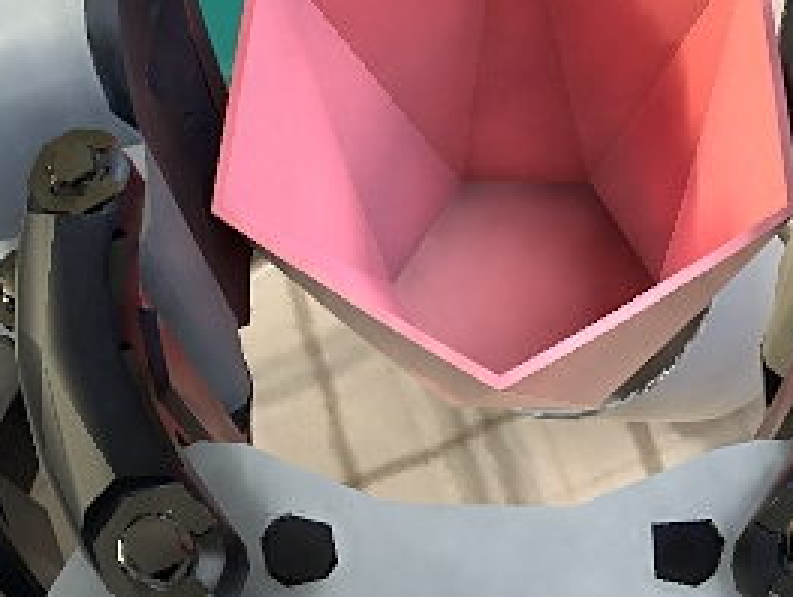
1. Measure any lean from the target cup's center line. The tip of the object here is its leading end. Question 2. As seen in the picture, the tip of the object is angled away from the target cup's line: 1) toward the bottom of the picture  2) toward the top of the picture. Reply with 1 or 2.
1
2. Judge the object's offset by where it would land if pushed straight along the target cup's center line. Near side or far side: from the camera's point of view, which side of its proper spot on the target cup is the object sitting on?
Near side
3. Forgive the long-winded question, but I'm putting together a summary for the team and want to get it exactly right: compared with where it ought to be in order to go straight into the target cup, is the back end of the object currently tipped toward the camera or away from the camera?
Toward
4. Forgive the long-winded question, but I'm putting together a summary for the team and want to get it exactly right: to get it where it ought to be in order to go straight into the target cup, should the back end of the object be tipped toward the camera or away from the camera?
Away
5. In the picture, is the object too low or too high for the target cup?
It's too low in the picture.
